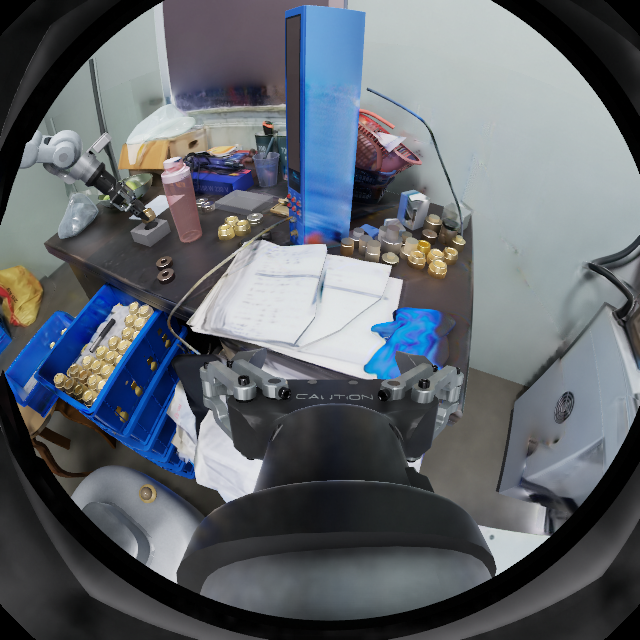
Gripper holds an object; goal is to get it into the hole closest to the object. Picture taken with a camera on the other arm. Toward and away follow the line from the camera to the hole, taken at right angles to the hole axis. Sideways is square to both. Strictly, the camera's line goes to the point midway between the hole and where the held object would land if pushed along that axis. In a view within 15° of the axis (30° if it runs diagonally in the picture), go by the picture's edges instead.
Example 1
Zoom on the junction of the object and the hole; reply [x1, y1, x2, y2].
[100, 160, 200, 260]
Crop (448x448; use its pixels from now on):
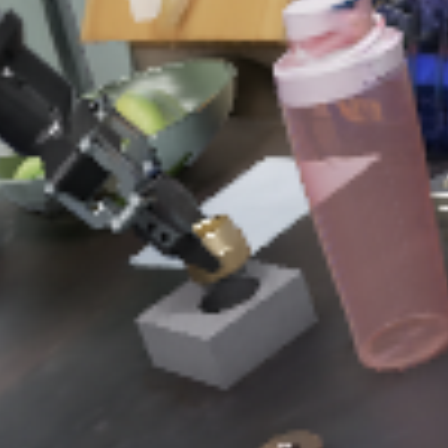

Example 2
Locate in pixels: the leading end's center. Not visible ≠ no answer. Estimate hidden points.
(221, 265)

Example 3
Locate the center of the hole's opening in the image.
(229, 295)

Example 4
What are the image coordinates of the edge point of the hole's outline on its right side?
(260, 281)

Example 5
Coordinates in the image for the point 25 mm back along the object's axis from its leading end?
(205, 231)

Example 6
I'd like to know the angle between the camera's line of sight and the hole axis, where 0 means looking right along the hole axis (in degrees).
66°

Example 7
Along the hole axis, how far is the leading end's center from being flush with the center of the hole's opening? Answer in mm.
Hard to tell from this far: probably 0 to 49 mm. A closer look would help.

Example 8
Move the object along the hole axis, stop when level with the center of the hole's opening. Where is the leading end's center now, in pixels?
(231, 292)

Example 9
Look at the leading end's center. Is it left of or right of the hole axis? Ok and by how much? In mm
Can't tell exactly from this view: somewhere between 7 mm left and 5 mm right. A closer look or another angle would help.

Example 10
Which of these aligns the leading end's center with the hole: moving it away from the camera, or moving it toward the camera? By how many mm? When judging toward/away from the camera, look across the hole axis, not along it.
Can't tell exactly from this view: probably between 24 mm toward and 4 mm away. I'd look again from closer, or from another side.
